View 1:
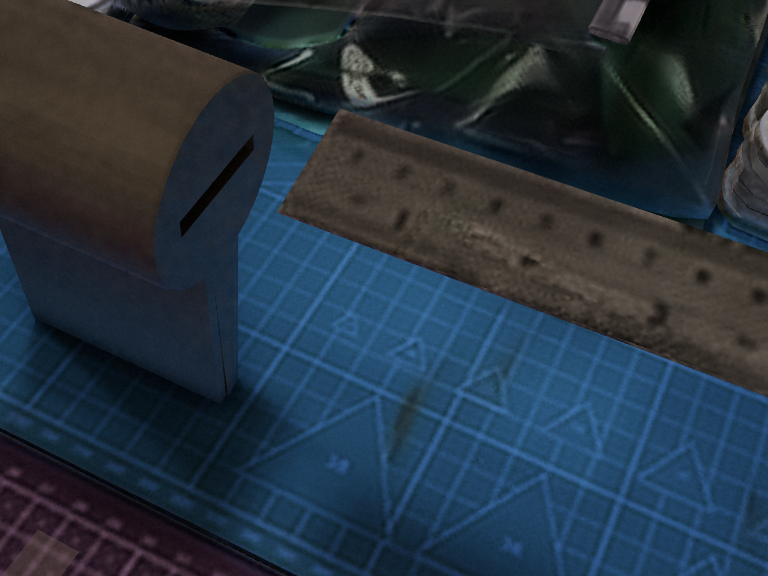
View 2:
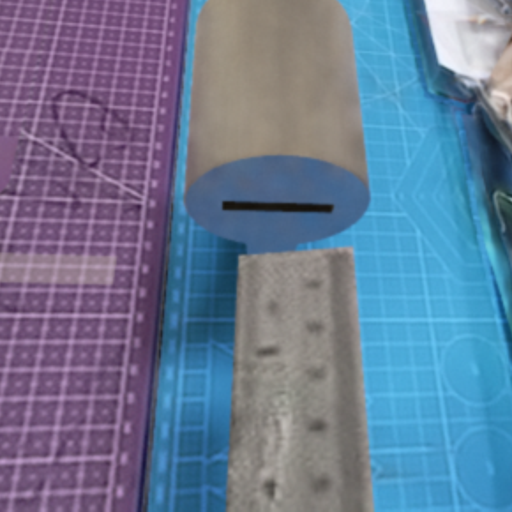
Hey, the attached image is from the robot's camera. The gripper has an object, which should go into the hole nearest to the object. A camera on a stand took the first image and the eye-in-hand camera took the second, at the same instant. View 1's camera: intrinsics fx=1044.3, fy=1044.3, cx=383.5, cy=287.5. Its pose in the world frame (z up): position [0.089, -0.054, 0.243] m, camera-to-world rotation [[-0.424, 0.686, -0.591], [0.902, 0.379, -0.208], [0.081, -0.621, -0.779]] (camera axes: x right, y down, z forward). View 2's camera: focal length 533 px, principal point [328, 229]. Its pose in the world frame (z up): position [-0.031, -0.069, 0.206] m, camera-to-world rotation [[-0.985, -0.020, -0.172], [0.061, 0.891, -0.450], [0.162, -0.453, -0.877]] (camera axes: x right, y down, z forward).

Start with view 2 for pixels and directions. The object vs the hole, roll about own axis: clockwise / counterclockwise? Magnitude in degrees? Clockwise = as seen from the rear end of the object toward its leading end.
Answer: counterclockwise, 14°

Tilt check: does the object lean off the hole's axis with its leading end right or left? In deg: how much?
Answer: right, 1°

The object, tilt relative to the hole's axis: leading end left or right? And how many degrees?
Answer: right, 1°

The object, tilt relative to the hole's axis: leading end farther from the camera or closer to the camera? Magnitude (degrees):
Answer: farther, 5°

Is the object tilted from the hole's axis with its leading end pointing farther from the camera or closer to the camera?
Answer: farther

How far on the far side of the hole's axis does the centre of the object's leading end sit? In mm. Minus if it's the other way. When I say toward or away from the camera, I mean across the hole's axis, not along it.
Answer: -14.8

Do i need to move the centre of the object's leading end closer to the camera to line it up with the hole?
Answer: no
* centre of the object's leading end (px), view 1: [310, 159]
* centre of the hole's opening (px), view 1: [218, 184]
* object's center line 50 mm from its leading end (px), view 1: [546, 243]
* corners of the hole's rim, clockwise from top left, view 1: [253, 133], [253, 149], [181, 237], [179, 222]
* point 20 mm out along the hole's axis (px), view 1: [302, 218]
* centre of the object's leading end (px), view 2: [295, 252]
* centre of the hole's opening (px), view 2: [278, 207]
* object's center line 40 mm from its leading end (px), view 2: [298, 437]
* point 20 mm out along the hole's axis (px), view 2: [280, 276]
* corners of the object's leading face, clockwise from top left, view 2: [238, 255], [353, 246], [353, 248], [239, 258]
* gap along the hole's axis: 20.2 mm
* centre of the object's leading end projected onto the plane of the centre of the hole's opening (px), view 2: [293, 177]
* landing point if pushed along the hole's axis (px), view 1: [221, 124]

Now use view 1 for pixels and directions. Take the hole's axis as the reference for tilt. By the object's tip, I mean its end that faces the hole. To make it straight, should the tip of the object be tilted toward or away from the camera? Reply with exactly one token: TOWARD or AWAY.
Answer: TOWARD

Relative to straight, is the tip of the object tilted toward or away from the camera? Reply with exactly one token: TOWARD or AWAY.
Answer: AWAY
